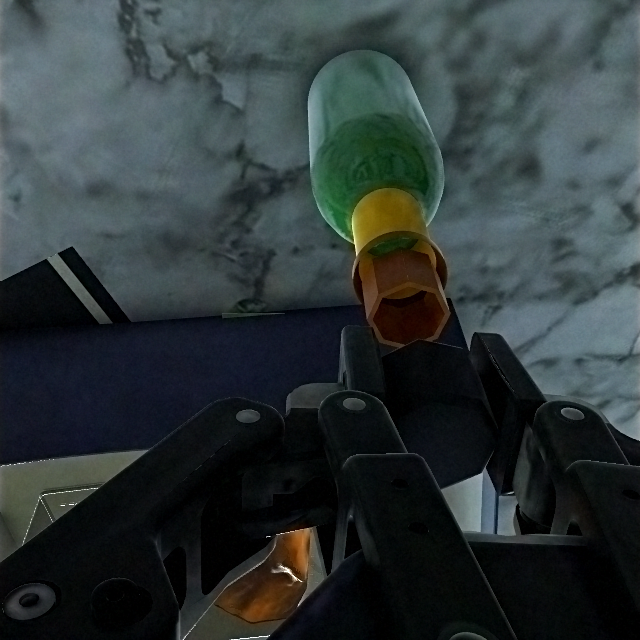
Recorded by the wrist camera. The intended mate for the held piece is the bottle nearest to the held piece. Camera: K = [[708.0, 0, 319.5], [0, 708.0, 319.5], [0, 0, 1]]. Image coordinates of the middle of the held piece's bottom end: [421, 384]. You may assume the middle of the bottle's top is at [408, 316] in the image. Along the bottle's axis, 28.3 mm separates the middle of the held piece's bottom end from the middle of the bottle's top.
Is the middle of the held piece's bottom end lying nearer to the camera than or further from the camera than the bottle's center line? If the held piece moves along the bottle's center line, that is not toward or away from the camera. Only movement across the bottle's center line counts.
nearer
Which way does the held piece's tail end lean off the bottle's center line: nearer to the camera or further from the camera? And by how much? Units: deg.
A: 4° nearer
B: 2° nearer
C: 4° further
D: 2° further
A
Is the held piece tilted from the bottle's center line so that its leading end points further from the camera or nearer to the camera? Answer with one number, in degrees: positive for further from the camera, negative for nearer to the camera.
4
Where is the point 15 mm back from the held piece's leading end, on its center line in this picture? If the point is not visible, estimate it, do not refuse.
[431, 426]
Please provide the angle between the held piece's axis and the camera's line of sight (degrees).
38
